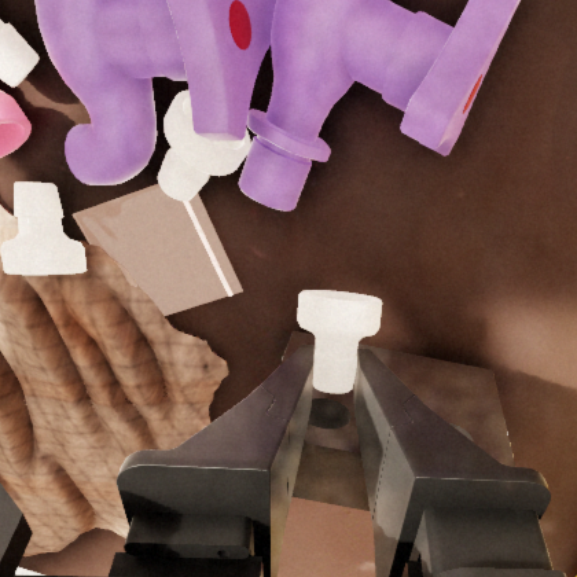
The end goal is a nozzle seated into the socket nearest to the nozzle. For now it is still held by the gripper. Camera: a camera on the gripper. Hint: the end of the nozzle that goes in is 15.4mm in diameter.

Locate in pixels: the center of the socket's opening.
(325, 413)
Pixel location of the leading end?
(332, 388)
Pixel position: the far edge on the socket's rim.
(327, 398)
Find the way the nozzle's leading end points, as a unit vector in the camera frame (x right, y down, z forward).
[-0.10, 0.96, 0.27]
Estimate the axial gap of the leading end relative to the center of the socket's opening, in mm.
9.4
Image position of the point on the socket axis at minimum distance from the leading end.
(329, 388)
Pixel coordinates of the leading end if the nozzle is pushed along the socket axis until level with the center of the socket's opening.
(327, 413)
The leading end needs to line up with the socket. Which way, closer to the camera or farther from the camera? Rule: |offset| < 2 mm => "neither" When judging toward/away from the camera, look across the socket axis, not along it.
neither
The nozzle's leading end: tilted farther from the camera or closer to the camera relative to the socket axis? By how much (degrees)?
17° closer
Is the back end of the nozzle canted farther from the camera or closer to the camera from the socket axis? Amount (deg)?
17° farther
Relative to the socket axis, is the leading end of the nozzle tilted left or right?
right
